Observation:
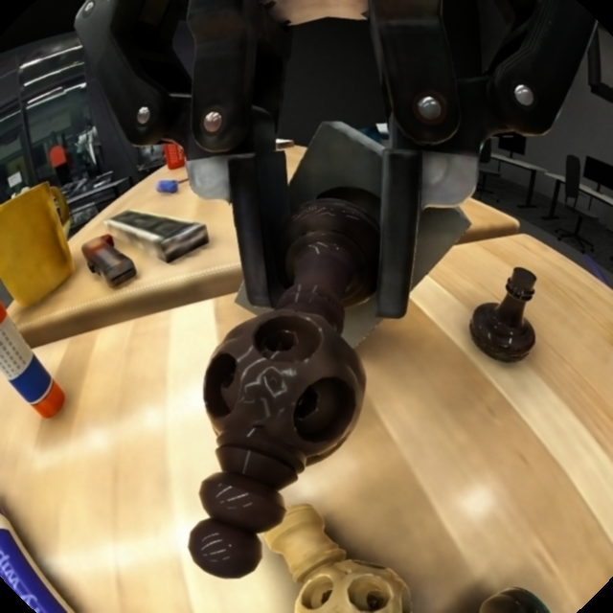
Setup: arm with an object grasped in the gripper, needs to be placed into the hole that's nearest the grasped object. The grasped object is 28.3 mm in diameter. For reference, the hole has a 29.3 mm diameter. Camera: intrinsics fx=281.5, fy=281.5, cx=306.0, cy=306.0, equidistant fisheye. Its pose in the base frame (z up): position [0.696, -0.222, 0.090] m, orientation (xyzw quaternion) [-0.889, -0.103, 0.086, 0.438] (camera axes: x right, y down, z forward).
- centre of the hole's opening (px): (349, 234)
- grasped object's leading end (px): (331, 249)
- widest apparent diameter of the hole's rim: 98 px
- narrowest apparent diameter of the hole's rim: 88 px
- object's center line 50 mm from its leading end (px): (275, 428)
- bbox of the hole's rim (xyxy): [301, 186, 399, 276]
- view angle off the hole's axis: 24 degrees
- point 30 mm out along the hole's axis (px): (330, 289)
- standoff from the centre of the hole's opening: 13.2 mm
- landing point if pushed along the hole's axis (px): (339, 231)
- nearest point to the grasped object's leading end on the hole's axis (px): (342, 253)
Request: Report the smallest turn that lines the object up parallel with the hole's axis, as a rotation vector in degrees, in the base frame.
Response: [1, 0, -3]
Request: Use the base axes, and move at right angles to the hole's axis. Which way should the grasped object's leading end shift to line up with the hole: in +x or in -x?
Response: +x
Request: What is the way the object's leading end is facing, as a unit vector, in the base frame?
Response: [-0.06, 1.00, -0.01]
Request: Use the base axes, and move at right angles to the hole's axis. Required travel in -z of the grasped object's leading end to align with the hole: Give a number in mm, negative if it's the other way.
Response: 0.8
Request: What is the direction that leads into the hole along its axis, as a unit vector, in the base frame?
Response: [0.00, 1.00, 0.00]
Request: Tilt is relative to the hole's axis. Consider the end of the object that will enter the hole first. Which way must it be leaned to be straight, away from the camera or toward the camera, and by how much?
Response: Toward the camera, 2°
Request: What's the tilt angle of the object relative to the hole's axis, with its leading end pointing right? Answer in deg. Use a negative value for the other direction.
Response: -3
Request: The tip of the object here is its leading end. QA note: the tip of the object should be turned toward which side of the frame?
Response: Right
